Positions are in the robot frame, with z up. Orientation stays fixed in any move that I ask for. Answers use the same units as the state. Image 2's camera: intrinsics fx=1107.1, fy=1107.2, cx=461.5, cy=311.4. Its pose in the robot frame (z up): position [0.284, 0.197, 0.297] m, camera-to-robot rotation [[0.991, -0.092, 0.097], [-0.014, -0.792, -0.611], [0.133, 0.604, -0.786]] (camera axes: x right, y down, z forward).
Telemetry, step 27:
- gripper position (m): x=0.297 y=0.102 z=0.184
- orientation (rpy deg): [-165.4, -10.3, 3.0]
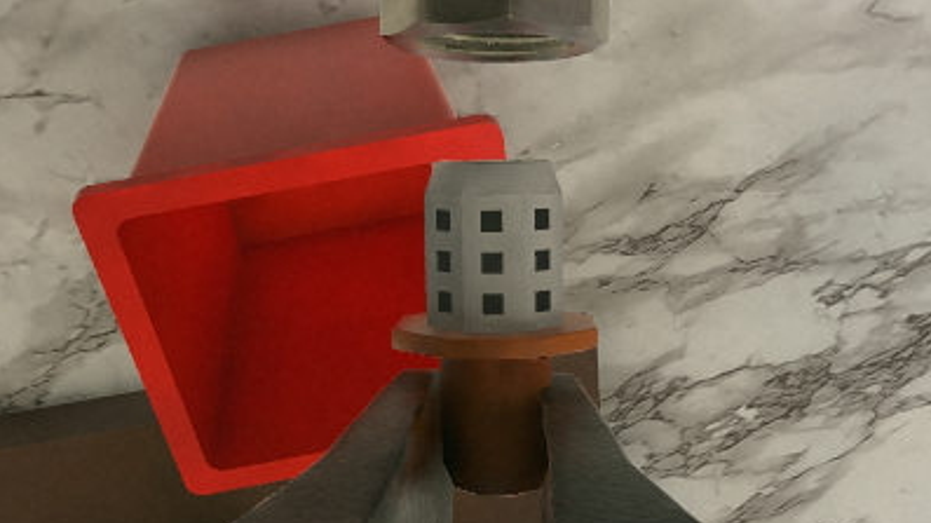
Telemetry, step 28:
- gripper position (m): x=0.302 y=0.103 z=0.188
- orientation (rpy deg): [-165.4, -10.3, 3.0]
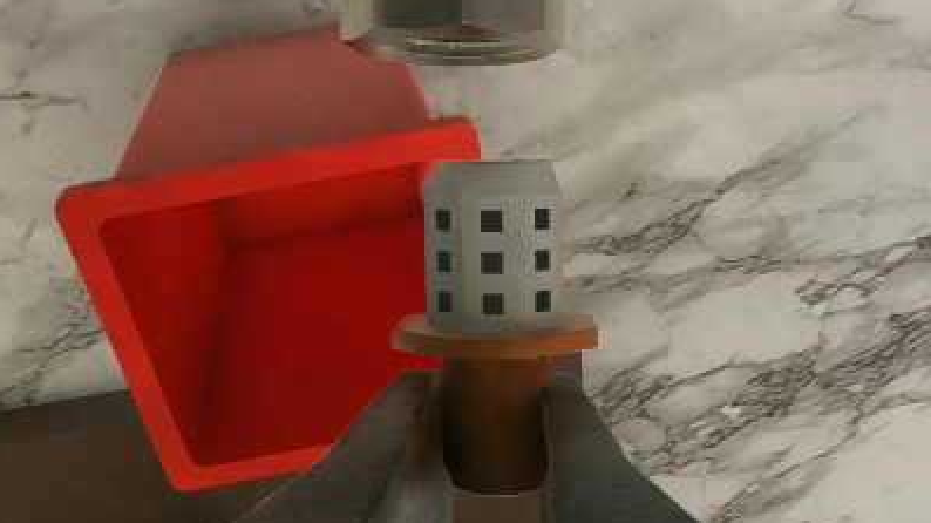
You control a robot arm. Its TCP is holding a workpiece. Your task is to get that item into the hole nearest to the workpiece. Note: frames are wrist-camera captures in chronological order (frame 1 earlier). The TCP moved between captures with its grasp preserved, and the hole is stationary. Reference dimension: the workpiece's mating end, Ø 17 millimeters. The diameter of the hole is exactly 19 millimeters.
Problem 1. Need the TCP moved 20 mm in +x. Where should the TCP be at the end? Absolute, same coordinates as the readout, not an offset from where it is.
x=0.322 y=0.103 z=0.188
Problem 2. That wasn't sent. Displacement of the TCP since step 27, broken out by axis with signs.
x=0.005 y=0.001 z=0.004
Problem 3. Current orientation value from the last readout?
[-165.4, -10.3, 3.0]
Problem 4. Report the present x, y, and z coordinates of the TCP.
x=0.302 y=0.103 z=0.188
